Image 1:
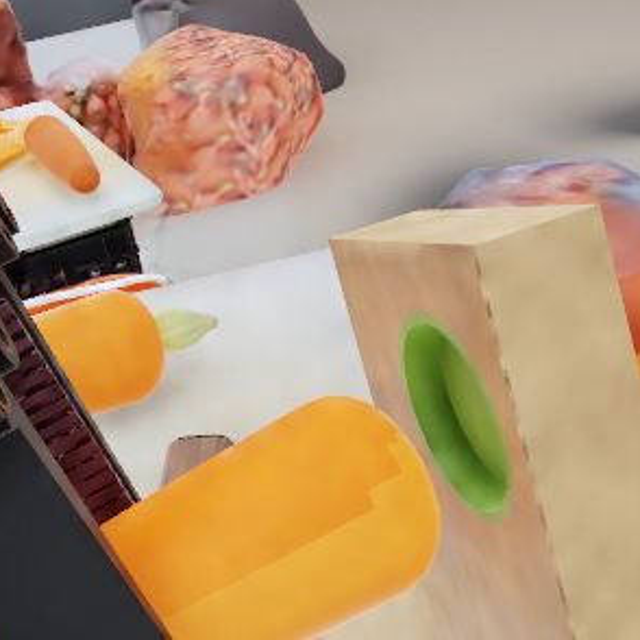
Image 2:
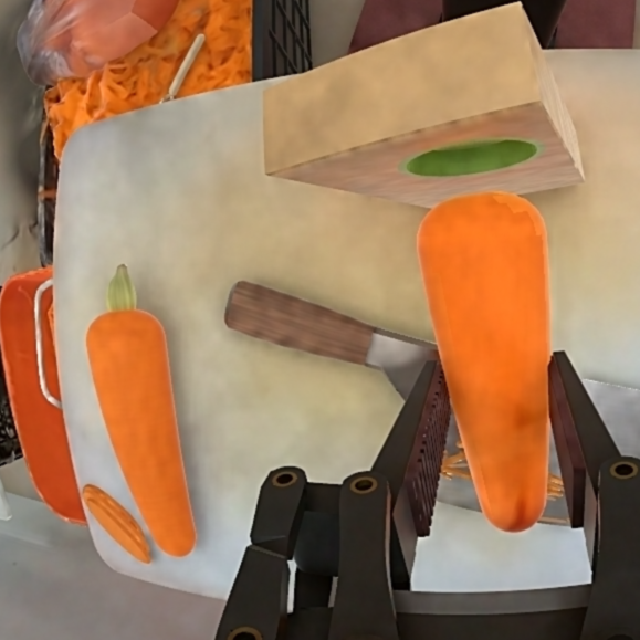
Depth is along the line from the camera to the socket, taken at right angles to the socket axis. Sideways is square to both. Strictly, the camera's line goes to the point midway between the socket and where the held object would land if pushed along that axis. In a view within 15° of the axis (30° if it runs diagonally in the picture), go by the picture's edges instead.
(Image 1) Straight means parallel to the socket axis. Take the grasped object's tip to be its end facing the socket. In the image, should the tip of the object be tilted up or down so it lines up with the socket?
down
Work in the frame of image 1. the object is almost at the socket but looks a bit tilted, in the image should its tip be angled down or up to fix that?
its tip should be angled down.
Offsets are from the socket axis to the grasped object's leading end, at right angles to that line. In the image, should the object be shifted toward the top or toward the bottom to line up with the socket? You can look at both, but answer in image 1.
Toward the top
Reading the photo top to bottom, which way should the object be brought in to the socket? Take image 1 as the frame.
Toward the top
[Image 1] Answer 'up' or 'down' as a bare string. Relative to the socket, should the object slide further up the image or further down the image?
up
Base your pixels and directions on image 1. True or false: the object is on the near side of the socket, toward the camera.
False
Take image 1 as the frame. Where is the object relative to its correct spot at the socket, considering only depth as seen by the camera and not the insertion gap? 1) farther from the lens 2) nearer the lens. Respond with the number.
1
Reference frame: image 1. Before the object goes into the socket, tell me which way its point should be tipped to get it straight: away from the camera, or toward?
Away
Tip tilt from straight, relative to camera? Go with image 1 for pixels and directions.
6° toward the camera.
